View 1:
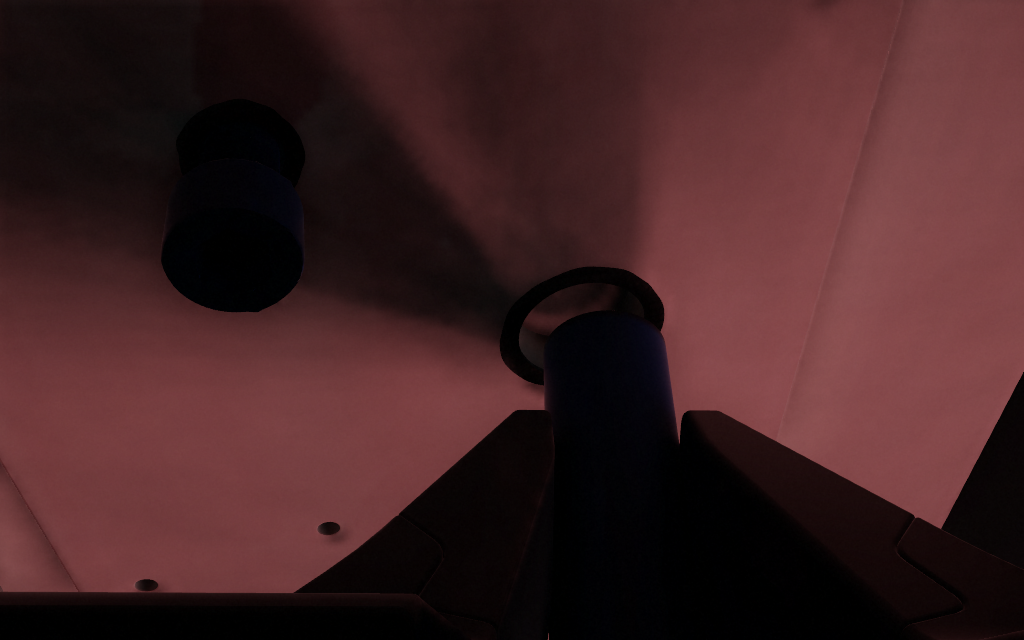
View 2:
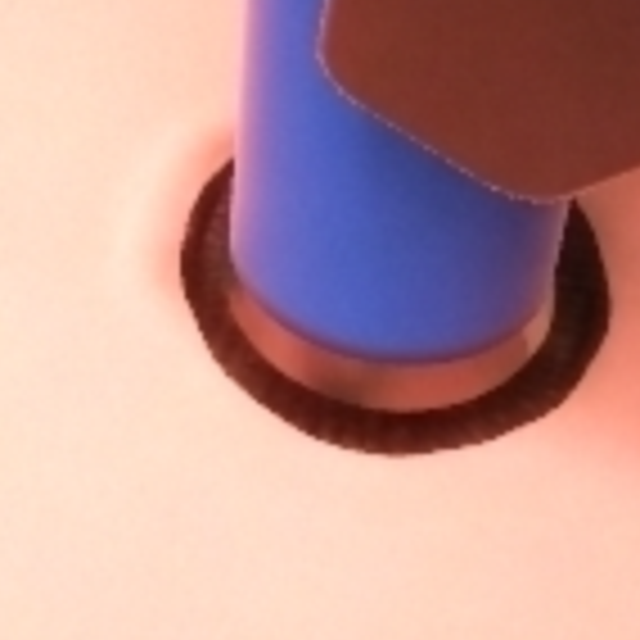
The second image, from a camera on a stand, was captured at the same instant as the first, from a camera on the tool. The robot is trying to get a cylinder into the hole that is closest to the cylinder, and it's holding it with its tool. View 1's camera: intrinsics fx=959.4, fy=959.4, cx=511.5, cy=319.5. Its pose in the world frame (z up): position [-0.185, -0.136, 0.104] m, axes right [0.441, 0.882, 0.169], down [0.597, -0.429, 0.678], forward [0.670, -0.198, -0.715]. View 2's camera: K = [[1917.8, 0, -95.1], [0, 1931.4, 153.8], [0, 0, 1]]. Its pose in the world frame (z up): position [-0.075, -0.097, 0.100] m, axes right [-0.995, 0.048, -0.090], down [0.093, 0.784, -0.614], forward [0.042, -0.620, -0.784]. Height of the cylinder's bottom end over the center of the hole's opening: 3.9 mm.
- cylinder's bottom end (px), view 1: [604, 349]
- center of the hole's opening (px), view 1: [582, 331]
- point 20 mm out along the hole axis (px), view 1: [620, 449]
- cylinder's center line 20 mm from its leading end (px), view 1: [614, 479]
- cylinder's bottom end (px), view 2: [388, 255]
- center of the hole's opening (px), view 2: [386, 268]
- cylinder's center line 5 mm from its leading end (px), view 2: [398, 181]
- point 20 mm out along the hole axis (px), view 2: [434, 9]
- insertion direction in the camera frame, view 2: [0.09, 0.61, 0.78]
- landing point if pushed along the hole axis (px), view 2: [380, 298]
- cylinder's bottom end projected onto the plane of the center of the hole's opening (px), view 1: [597, 329]

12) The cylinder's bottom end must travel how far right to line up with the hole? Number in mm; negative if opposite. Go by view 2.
0.0

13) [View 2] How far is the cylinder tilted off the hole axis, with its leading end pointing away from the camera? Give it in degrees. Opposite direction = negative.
-10

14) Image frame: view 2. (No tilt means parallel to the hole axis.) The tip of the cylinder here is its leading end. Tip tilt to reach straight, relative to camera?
10° away from the camera.

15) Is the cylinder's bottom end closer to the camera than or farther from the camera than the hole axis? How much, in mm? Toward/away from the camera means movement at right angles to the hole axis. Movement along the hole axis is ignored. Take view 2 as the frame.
2.0 mm closer

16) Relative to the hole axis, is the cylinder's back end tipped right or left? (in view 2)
left
